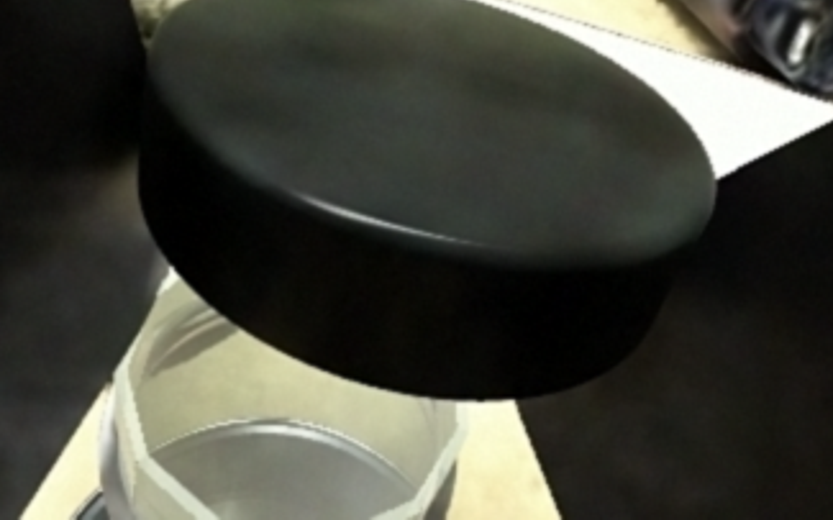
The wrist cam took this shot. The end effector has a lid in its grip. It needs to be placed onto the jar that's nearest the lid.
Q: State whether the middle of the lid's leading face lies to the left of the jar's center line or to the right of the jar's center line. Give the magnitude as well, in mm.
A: right, 6 mm
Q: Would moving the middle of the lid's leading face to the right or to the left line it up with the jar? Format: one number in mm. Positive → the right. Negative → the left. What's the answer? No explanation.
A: -6
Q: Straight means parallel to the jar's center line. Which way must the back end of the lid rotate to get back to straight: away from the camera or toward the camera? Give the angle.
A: Toward the camera, 7°
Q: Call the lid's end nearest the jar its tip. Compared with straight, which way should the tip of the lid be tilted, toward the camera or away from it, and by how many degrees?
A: Away from the camera, 7°
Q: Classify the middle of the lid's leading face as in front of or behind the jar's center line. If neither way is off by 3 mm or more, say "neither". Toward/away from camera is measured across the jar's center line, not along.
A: neither
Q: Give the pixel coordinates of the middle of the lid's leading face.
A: (402,188)
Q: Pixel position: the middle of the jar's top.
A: (300,359)
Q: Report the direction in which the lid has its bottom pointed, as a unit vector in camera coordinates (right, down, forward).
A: [-0.20, 0.86, 0.47]
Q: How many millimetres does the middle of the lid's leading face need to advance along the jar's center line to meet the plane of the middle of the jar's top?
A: 32 mm
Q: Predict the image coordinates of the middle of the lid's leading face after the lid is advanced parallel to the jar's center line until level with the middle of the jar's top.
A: (345,375)
